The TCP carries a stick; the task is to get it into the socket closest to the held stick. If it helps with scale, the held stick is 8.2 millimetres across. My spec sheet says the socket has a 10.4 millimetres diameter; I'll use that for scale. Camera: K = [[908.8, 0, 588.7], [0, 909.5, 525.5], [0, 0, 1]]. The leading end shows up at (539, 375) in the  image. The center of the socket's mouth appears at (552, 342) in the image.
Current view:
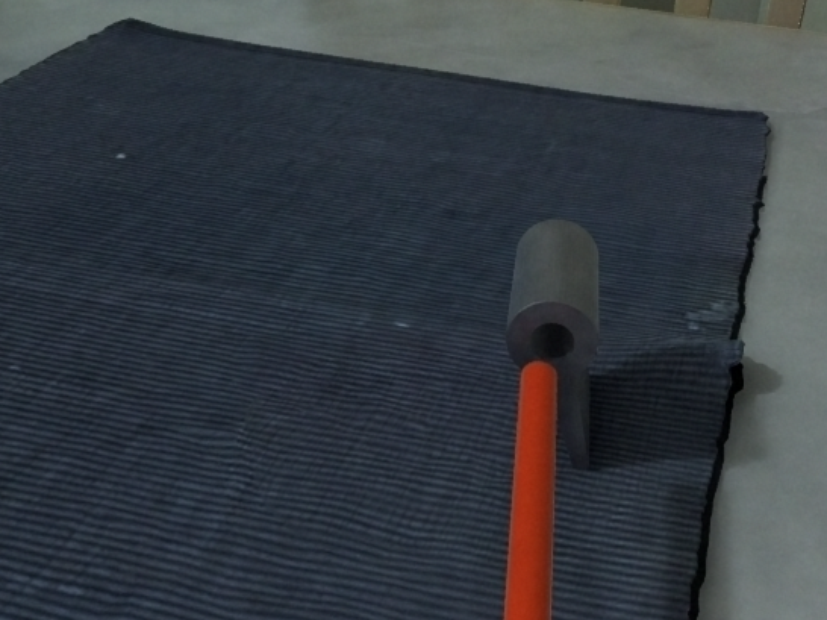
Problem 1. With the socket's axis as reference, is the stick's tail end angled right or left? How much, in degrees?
Right, 1°
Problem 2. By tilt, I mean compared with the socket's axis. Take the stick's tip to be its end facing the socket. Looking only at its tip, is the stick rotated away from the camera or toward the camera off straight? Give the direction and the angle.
Toward the camera, 4°
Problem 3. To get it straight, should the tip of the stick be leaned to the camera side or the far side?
Lean it 4° to the far side.
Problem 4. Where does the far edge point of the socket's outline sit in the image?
(550, 361)
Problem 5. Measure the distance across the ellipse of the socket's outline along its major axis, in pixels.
45 px
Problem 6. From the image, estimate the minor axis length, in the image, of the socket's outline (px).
38 px
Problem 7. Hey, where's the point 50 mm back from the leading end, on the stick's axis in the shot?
(530, 548)
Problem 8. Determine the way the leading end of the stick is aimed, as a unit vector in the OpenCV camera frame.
[-0.01, -0.75, 0.66]
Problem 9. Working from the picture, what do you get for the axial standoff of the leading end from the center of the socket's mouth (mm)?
12 mm
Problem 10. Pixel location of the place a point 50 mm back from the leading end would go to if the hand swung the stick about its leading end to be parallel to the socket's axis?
(526, 534)
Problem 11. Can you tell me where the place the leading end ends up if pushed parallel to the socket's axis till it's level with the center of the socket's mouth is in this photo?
(541, 345)
